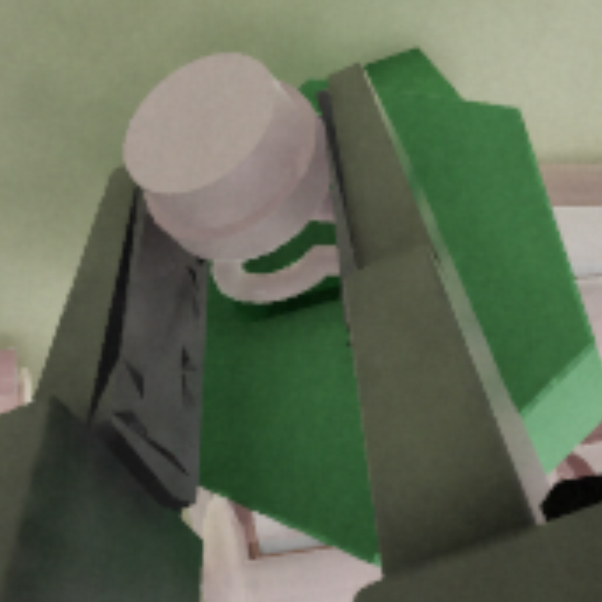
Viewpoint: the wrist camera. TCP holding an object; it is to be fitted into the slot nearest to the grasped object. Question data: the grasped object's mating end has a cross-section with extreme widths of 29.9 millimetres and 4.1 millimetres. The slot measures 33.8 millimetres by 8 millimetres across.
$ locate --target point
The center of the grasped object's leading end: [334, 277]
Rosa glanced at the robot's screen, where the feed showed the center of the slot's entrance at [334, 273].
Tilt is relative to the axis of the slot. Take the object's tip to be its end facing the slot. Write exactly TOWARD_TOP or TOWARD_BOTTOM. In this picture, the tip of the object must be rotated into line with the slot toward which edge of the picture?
TOWARD_TOP

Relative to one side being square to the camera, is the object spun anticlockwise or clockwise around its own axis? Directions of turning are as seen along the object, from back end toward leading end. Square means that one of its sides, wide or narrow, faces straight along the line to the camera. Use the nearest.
clockwise

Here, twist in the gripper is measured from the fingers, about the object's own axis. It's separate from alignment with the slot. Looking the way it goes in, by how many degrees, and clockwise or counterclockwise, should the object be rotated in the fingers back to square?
It should be rotated 6° counterclockwise back to square.

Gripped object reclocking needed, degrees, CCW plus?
+6°

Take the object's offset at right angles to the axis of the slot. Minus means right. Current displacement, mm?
-1.0 mm

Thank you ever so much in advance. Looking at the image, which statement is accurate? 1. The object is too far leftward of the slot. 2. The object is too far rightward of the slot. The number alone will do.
2
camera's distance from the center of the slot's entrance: 12.3 cm
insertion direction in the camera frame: [0.34, 0.54, 0.77]
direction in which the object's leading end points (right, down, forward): [0.37, 0.59, 0.71]
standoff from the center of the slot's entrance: 0.0026 m
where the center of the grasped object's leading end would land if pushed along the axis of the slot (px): [341, 283]
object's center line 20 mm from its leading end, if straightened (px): [279, 217]
